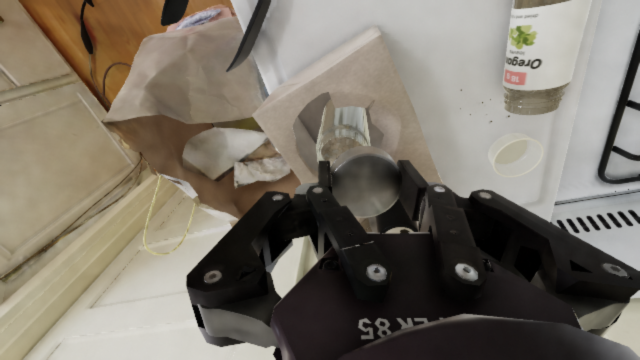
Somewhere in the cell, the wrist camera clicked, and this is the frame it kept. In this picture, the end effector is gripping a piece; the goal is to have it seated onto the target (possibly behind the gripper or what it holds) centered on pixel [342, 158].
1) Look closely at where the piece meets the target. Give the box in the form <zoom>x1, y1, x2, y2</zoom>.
<zoom>290, 50, 450, 210</zoom>
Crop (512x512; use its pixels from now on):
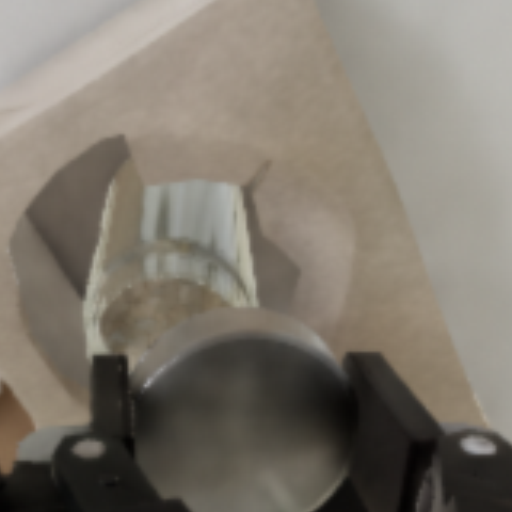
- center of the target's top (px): [168, 346]
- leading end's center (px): [232, 411]
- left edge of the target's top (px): [86, 349]
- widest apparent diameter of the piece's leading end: 224 px
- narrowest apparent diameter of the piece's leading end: 196 px
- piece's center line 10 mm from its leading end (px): [241, 434]
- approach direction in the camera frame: [0.09, -0.57, 0.82]
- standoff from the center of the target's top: 30.5 mm
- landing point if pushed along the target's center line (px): [226, 336]
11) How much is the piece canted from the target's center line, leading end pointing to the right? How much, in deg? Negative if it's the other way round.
-7
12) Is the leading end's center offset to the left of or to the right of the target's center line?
right
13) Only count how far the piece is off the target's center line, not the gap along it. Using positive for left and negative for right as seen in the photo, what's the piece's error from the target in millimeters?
-13.4 mm
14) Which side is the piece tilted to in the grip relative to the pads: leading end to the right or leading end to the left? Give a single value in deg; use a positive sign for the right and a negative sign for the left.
0
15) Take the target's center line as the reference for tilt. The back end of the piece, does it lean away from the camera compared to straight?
No
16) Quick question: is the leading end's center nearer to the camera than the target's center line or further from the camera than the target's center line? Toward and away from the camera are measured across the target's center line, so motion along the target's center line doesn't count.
nearer
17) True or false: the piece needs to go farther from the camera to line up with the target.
True
